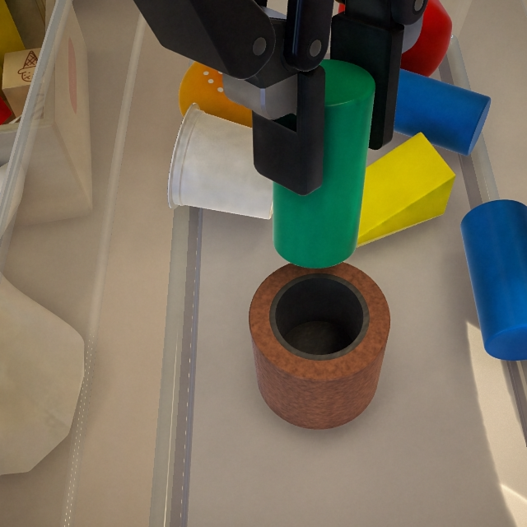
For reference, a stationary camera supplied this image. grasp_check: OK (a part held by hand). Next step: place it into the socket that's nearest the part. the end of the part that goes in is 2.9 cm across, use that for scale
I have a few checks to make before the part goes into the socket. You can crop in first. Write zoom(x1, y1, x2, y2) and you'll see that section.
zoom(150, 100, 440, 390)
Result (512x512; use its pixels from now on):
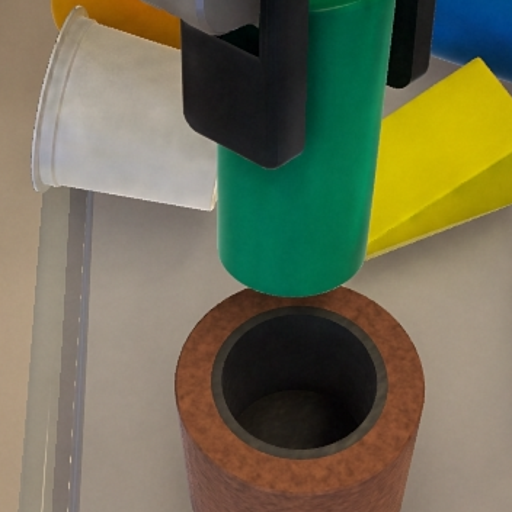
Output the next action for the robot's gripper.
Tilt the part's back end 14 degrees closer to the camera, pivoting on its leading end. Shift the part 2 mm right and 19 mm closer to the camera. Then slide it straight in.
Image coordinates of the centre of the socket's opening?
(298,379)
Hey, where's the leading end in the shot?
(291,250)
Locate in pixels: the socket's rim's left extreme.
(220,376)
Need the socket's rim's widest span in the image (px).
156
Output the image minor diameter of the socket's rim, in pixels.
134
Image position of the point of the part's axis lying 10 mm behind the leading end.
(293,209)
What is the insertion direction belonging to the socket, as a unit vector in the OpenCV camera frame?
[0.05, 0.56, 0.82]
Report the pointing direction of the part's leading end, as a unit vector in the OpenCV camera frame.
[0.02, 0.75, 0.66]
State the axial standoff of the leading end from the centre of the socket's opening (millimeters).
17
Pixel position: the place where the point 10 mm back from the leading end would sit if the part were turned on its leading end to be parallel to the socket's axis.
(292,218)
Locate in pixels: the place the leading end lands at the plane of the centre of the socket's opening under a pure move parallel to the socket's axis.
(290,298)
